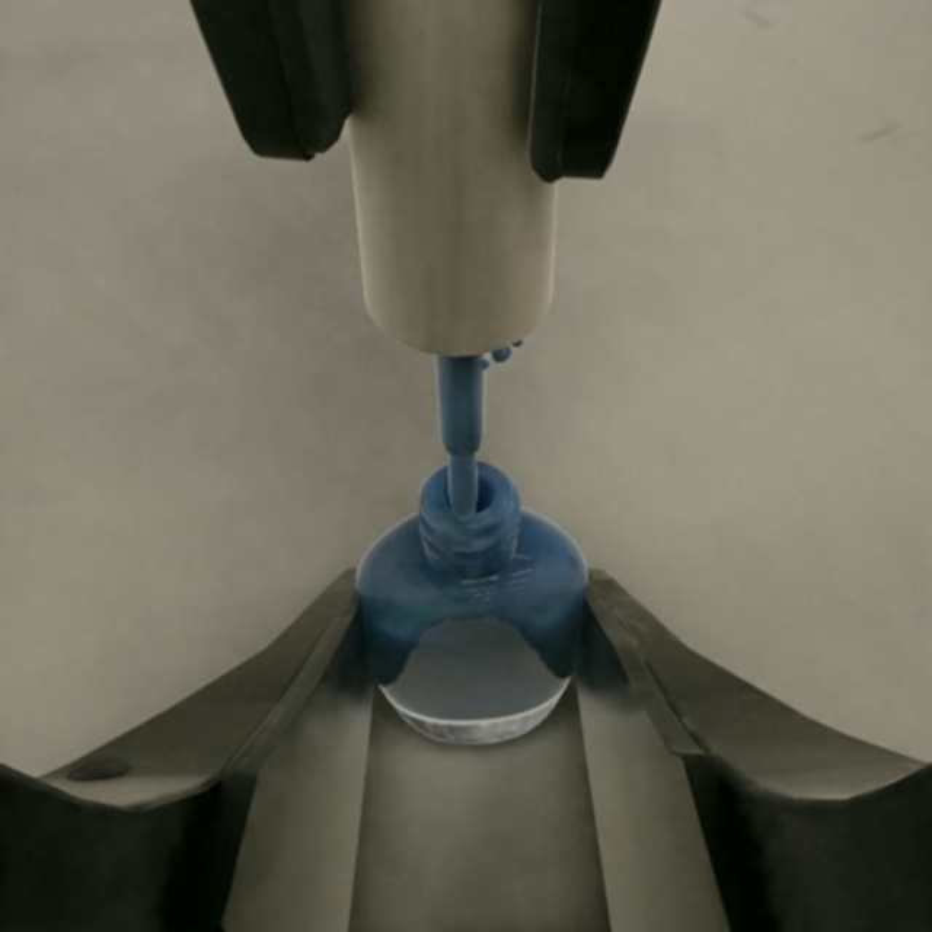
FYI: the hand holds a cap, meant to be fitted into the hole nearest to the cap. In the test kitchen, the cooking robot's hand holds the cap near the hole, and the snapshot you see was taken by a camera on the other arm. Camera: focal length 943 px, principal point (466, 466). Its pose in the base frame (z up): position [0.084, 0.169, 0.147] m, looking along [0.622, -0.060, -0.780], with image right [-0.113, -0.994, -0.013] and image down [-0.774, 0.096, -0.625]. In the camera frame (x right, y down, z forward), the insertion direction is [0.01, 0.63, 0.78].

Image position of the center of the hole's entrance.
(468, 492)

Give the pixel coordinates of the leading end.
(463, 515)

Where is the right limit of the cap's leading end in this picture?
(475, 515)

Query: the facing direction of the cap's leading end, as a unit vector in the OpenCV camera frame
[0.01, 0.62, 0.78]

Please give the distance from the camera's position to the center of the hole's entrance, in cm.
11.5 cm

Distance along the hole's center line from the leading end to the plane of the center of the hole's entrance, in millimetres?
1.7 mm

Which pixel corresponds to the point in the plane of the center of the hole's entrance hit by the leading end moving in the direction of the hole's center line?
(464, 524)

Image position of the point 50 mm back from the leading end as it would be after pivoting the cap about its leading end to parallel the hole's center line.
(454, 131)

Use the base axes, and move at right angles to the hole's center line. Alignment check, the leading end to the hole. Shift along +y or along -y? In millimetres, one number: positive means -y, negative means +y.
1.1

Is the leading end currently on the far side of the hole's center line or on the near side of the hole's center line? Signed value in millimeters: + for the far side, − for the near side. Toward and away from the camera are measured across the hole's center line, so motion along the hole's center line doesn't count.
-4.7

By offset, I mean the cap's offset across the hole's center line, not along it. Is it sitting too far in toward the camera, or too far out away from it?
Too far in toward the camera

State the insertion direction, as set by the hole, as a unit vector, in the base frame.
[0.00, 0.00, -1.00]

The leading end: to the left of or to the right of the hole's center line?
left

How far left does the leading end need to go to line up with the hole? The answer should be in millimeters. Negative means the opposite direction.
-0.6

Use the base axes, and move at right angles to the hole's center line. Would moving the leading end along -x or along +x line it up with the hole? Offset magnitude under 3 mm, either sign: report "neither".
+x

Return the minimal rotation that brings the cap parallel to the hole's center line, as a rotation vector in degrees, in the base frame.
[0, 0, 0]

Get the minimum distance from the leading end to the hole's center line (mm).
4.8 mm
